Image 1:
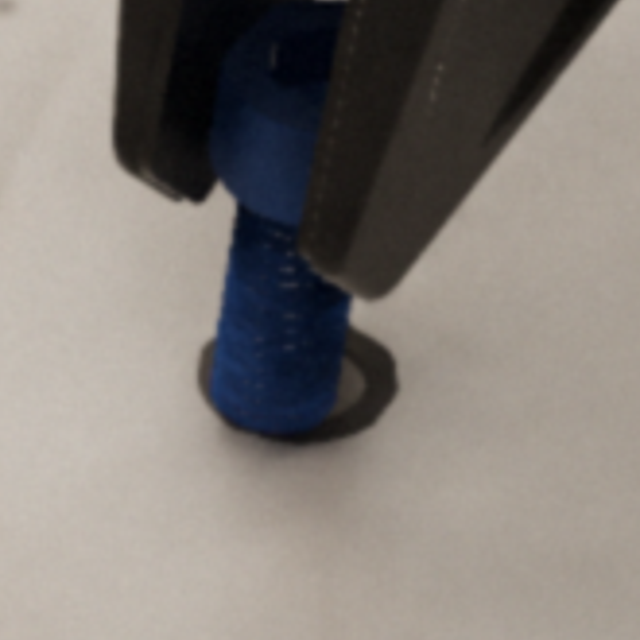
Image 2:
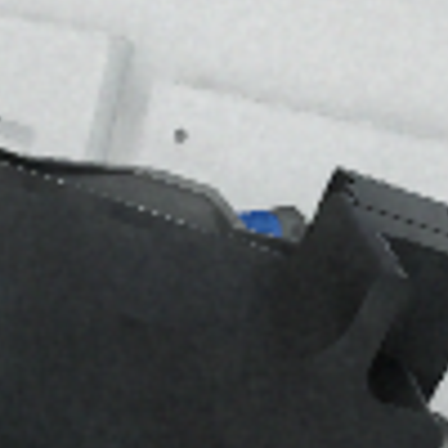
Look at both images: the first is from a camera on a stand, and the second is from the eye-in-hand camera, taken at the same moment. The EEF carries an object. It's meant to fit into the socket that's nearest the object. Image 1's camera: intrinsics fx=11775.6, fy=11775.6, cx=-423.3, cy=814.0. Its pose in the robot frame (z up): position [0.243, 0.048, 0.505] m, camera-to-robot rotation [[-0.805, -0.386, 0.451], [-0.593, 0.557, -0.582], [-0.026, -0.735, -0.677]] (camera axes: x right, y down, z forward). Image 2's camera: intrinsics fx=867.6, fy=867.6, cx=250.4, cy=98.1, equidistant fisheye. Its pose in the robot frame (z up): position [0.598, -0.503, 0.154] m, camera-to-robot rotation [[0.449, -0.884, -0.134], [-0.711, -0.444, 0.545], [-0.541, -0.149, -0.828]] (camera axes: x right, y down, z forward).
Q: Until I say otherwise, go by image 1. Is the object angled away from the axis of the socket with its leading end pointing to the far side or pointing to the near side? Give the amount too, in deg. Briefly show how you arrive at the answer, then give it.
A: Leading end at (271, 397)
20 mm back along its center line: (307, 169)
If it were straight, that would be at (276, 154)
The difference has a component of 12.4 px to the near side
At about 10.2 px/mm, that's 12.4 / 10.2 = 1.2 mm
Its tail end leans asin(1.2 / 20) = 3° that way, so its leading end points to the far side
So: Far side, 3°
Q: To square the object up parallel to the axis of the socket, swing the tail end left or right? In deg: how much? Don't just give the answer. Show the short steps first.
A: Leading end at (271, 397)
20 mm back along its center line: (307, 169)
If it were straight, that would be at (276, 154)
The difference has a component of 31.0 px right
At about 16.04 px/mm, that's 31.0 / 16.04 = 1.9 mm
Its tail end leans asin(1.9 / 20) = 5° that way, so its leading end points left
So: Left, 5°
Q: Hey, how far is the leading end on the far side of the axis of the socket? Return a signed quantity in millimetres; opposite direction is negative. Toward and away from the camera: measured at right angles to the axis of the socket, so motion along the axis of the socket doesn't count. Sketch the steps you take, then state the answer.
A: Image 1: leading end at (271, 397), socket at (297, 377)
Image 2: leading end at (263, 231), socket at (281, 239)
Let g be the gap along the axis, d the offset away from image 1's camera, and s the offset to the right in image 1
s ≈ -1.6 mm
In image 1 it looks -1.3 mm out along the axis: 0.76 g + 0.65 d = -1.3
In image 2 it looks 3.4 mm out along the axis: 0.51 g - 0.86 d - 0.04 s = 3.4
Solving: g = 1.1 mm, d = -3.2 mm
So: -3.2
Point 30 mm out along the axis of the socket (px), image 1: (304, 10)
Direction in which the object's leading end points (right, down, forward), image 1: [-0.07, 0.69, 0.72]
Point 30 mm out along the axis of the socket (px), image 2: (183, 237)
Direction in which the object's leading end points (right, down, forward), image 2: [0.59, 0.05, 0.81]
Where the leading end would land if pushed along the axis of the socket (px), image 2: (266, 231)
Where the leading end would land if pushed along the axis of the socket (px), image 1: (271, 410)
